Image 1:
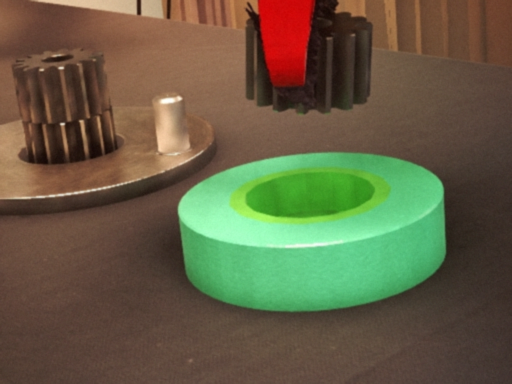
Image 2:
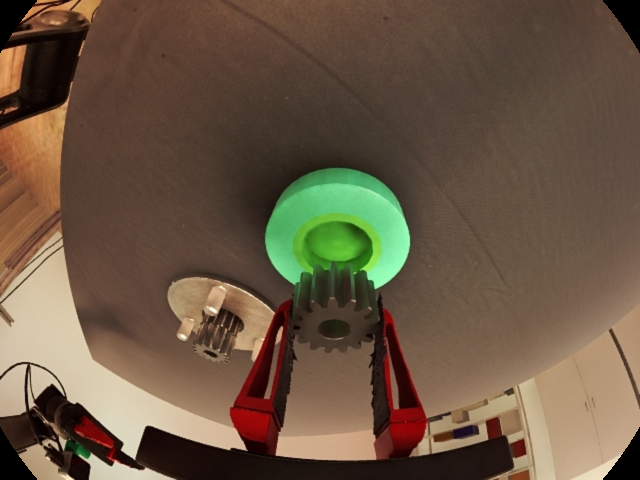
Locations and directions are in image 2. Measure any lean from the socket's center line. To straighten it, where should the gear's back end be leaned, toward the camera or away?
It should be leaned away from the camera.
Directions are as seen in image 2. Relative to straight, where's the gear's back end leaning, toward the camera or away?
It's leaning toward the camera.
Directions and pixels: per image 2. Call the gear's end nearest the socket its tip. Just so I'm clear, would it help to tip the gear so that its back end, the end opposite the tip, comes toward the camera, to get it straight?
No
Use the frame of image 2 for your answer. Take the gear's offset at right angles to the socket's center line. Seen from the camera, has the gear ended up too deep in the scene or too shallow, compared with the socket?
Too shallow
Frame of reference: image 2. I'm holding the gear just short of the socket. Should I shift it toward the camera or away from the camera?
I should shift it away from the camera.
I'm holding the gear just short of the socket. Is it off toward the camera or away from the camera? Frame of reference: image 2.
It's off toward the camera.
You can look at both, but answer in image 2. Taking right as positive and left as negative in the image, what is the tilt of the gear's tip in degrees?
-1.9°
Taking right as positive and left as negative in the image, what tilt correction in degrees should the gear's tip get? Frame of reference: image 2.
1.9°
